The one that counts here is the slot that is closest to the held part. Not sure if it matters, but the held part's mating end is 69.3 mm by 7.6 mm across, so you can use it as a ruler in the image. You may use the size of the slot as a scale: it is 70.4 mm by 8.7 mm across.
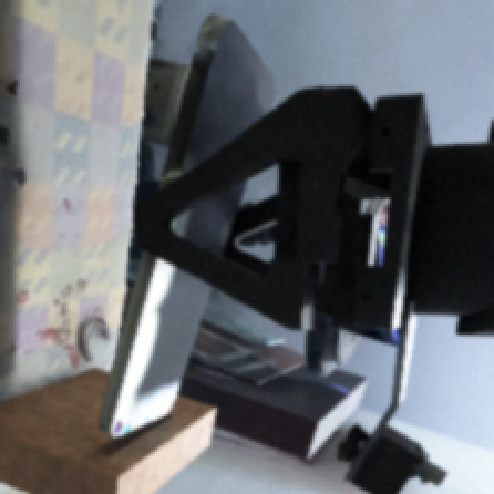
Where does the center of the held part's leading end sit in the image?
(136, 422)
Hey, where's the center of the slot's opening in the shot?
(136, 431)
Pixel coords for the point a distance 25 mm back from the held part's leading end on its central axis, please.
(149, 377)
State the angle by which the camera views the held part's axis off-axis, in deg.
68
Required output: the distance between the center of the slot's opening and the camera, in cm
30.4 cm
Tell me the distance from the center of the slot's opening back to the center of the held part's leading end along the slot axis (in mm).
6
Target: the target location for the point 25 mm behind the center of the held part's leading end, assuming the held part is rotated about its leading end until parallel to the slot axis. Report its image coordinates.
(141, 375)
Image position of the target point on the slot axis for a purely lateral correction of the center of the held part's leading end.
(137, 421)
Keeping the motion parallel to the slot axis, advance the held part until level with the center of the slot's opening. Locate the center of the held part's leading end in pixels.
(134, 433)
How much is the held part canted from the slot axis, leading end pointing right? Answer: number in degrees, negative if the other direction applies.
-9
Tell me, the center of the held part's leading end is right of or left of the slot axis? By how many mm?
1 mm left
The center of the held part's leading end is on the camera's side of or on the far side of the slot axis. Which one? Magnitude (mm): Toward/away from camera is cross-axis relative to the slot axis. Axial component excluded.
Hard to tell from this view: somewhere between 9 mm to the camera's side and 4 mm to the far side. I'd look again from closer, or from another side.
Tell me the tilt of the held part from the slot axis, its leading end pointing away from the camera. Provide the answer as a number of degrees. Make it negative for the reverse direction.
-1
